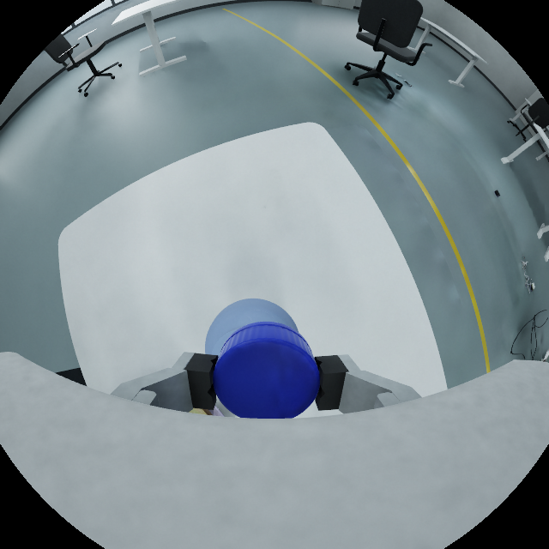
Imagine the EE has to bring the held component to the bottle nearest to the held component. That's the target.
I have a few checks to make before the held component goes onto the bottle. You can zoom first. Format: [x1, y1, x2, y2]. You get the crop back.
[200, 290, 380, 470]
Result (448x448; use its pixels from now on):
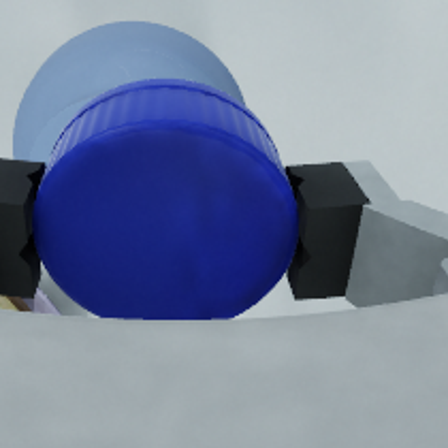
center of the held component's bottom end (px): [165, 185]

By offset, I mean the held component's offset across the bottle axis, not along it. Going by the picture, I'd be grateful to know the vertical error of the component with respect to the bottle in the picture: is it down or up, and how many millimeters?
Up, 1.6 mm

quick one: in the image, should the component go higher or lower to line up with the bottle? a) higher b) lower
b
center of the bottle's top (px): [117, 185]
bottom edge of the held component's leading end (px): [165, 275]

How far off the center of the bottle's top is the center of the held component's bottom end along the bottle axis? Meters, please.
Unclear from nearly end-on: probably 0.0010 to 0.0130 m. A side view would help.
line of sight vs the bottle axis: 13 deg

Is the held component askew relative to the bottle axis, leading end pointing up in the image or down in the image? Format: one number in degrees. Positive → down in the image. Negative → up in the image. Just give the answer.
-16
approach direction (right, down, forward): [-0.05, 0.18, 0.98]
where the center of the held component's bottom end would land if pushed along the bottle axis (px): [164, 177]
